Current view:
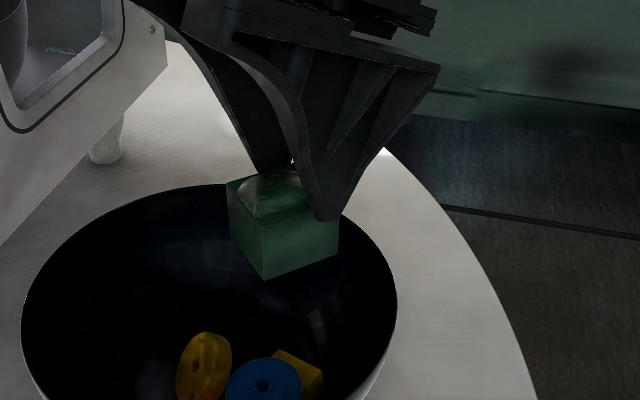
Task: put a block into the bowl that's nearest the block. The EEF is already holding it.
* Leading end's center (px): (283, 244)
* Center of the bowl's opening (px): (215, 287)
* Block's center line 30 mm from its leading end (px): (281, 191)
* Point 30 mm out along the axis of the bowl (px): (211, 237)
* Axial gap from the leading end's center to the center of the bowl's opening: 20.6 mm
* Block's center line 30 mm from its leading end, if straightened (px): (283, 191)
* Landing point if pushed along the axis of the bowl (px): (283, 277)

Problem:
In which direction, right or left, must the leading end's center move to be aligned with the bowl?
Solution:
Left

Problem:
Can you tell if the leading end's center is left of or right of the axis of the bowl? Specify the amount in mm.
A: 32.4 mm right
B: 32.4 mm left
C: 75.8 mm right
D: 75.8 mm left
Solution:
A

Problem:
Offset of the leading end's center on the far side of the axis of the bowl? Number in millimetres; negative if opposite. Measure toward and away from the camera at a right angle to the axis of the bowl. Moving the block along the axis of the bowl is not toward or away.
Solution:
+4.2

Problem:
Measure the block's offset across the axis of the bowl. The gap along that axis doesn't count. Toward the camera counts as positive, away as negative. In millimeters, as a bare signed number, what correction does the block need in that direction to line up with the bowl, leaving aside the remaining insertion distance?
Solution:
4.2

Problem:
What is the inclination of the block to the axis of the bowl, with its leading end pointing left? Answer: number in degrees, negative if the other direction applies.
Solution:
-1

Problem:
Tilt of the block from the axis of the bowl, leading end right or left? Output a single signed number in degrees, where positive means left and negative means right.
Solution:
-1

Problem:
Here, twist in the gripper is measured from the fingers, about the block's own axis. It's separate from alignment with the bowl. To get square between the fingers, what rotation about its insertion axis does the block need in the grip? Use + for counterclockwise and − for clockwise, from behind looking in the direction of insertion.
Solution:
10°

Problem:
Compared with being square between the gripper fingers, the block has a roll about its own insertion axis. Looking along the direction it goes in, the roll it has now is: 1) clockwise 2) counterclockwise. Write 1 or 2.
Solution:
1

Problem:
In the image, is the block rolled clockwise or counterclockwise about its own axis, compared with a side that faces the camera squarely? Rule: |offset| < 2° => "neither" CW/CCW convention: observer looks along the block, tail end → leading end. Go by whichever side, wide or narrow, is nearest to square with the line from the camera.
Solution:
Counterclockwise

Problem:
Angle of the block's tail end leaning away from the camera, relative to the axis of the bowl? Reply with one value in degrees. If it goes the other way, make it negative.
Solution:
0
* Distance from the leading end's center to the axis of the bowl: 32.6 mm
